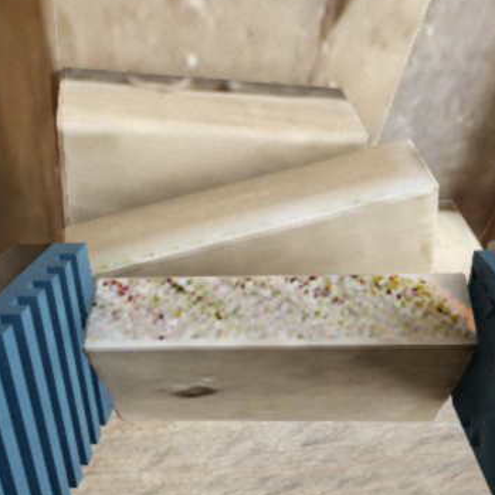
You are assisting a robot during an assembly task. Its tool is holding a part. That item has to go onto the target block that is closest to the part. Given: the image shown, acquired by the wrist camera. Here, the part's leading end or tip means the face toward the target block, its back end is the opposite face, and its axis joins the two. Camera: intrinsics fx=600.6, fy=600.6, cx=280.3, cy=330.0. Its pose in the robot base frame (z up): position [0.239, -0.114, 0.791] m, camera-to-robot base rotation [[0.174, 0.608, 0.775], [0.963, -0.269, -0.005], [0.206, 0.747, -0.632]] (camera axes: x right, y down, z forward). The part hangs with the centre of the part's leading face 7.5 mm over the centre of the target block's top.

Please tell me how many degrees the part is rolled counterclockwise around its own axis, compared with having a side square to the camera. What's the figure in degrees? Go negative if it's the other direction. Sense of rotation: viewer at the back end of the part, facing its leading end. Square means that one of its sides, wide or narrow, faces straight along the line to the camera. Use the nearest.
3

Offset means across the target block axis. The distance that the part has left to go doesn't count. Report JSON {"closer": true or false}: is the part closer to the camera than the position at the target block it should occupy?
{"closer": true}

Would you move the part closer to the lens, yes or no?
No

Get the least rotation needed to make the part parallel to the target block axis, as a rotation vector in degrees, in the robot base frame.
[-14, -8, 0]

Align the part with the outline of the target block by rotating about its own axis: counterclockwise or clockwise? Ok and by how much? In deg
7° counterclockwise

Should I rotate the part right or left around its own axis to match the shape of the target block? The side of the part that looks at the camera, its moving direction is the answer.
Left

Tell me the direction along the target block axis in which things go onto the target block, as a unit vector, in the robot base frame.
[0.00, 0.00, -1.00]

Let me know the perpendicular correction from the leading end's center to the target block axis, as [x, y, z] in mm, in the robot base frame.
[1.0, -0.1, 0.0]

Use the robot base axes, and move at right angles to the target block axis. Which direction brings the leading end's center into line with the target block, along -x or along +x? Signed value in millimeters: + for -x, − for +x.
-1.0

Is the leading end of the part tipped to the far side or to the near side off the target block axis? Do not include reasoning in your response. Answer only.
Near side

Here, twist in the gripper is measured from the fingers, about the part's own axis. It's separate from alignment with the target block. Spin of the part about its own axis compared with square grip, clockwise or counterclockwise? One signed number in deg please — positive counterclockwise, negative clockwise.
1

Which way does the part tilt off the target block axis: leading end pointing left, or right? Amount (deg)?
14° right

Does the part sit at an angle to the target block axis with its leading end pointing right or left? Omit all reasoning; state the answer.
Right
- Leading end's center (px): (275, 320)
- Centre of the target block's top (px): (266, 288)
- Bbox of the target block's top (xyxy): [61, 177, 441, 378]
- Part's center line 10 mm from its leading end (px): (274, 385)
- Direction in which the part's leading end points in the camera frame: [0.02, -0.86, 0.50]
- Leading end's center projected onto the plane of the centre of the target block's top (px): (265, 283)
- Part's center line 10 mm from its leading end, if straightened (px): (291, 377)
